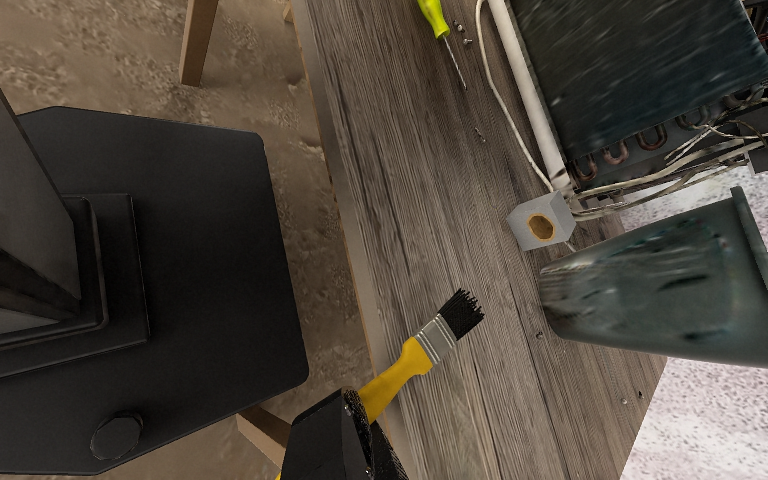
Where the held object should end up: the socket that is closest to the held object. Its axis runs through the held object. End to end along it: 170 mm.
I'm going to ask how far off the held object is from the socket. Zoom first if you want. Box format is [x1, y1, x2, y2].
[290, 110, 600, 420]
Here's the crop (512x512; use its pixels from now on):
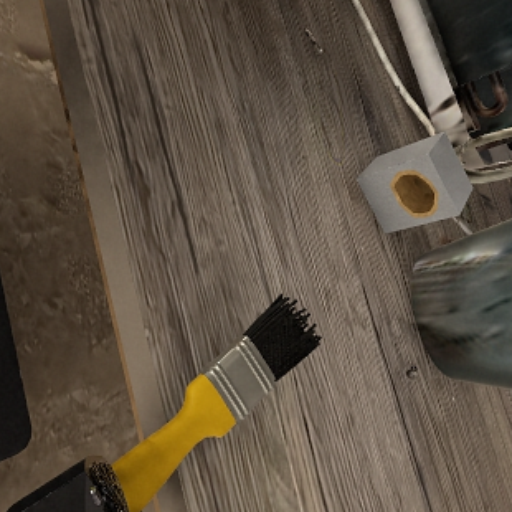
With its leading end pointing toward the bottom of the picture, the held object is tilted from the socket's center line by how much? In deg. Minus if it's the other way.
-10
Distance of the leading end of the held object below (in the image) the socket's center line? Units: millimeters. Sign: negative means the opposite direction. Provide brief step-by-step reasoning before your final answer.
Leading end at [301, 317], socket at [415, 193]
Gap along the axis ≈ 176.0 mm
Pushed straight in, it lands at [408, 175]
Its miss has a component of 15.7 px toward the top of the picture
Scale that way ≈ 1.3 px/mm
Offset = 15.7 / 1.3 = 12.1 mm
Answer: -12.1
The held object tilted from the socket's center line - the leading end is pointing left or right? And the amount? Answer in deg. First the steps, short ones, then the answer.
Leading end at [301, 317]
50 mm back along its center line: [229, 387]
If it were straight, that would be at [248, 388]
The difference has a component of 22.6 px left
At about 2.46 px/mm, that's 22.6 / 2.46 = 9.2 mm
Its tail end leans asin(9.2 / 50) = 11° that way, so its leading end points right
Answer: Right, 11 degrees
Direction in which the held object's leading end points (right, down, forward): [0.74, -0.51, 0.44]
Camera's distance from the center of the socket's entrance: 39.5 cm
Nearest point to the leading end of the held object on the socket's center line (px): [313, 343]
